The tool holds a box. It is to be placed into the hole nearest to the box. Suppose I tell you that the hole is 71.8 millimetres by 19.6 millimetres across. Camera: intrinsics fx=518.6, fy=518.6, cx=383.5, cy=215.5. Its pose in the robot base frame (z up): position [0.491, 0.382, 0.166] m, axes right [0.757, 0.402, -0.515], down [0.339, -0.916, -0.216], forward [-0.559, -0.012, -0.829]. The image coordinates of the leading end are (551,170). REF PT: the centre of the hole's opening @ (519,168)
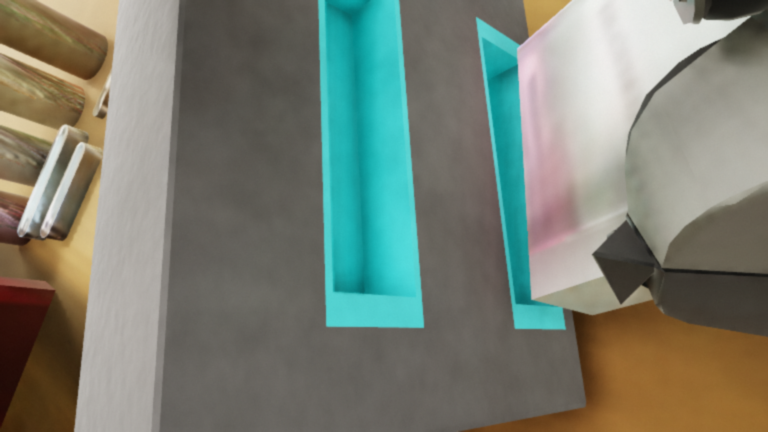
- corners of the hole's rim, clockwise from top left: (481,36), (522,61), (559,307), (515,304)
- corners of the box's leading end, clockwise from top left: (516,48), (566,74), (592,315), (531,299)
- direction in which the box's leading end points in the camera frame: [-0.49, 0.34, 0.80]
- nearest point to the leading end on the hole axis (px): (545,158)
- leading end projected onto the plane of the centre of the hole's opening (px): (525,179)
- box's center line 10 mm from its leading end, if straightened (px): (589,158)
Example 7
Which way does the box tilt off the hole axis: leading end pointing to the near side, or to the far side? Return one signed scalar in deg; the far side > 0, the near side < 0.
+10
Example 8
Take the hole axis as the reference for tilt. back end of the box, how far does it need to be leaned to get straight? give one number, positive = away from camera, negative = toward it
+10°
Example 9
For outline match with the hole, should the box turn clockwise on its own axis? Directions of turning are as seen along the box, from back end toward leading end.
no
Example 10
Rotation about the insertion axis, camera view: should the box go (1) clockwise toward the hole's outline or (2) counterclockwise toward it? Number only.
2
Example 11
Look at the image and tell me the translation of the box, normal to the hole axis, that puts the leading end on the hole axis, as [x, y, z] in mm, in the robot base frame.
[-2.0, 2.0, 2.1]
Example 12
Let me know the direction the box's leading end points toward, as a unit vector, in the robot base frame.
[-0.71, -0.52, -0.48]
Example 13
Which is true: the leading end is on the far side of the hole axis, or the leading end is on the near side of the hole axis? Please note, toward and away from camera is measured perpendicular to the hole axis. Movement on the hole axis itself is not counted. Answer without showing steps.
far side
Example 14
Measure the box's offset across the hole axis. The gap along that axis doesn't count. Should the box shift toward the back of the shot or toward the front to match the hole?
Toward the front
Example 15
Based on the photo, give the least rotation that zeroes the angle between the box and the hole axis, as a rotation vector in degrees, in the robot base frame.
[-6, 11, -4]
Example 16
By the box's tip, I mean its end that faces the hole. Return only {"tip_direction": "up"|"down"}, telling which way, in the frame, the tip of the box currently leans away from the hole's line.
{"tip_direction": "down"}
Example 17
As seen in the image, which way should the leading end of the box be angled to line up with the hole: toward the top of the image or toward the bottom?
top
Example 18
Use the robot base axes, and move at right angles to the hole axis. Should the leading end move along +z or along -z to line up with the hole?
+z
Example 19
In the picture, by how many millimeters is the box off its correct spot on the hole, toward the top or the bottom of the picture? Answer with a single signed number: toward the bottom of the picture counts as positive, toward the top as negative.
+3.4 mm
